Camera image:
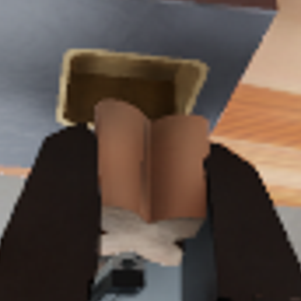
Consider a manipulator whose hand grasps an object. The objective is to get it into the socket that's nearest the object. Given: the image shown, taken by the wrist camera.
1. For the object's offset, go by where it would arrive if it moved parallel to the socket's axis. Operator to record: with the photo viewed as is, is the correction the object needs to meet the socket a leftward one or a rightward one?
Leftward
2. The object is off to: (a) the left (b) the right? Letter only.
b
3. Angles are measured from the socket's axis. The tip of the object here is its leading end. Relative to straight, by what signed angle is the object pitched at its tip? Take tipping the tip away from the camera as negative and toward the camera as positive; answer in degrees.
-4°
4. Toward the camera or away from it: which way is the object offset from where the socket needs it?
Away
